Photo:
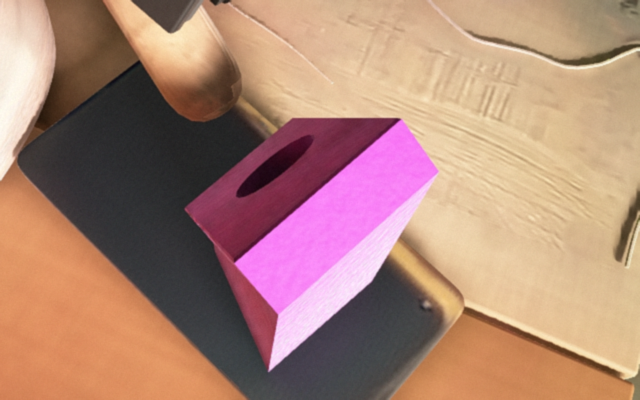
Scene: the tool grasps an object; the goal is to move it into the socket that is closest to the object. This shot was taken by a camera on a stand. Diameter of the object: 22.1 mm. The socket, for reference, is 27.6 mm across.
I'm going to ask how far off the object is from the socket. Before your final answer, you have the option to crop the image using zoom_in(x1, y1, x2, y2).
zoom_in(90, 20, 340, 270)
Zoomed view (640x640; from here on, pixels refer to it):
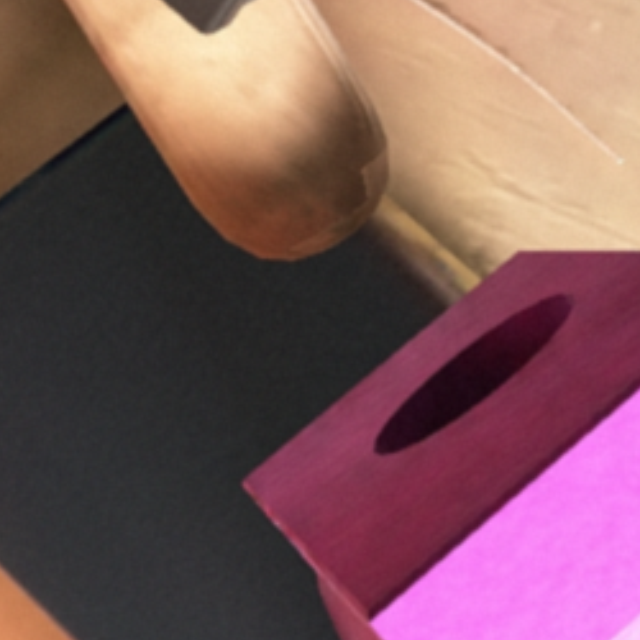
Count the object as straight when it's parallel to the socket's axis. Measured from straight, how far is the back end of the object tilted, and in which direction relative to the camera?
3°, toward the camera
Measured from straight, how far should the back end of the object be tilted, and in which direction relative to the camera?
3°, away from the camera
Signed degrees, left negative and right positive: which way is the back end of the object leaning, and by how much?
+6°
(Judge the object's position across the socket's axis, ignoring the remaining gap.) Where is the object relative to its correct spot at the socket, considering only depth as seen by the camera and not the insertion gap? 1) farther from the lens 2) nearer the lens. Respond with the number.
1
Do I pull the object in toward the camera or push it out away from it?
Pull it in toward the camera, 6.7 mm.
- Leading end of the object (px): (337, 237)
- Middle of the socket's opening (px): (473, 372)
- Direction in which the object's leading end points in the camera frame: [0.49, 0.81, 0.33]
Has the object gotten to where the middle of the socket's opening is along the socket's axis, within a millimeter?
No
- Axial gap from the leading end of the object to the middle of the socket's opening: 20.0 mm
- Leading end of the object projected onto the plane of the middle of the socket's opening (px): (448, 376)
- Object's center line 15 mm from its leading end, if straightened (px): (249, 127)
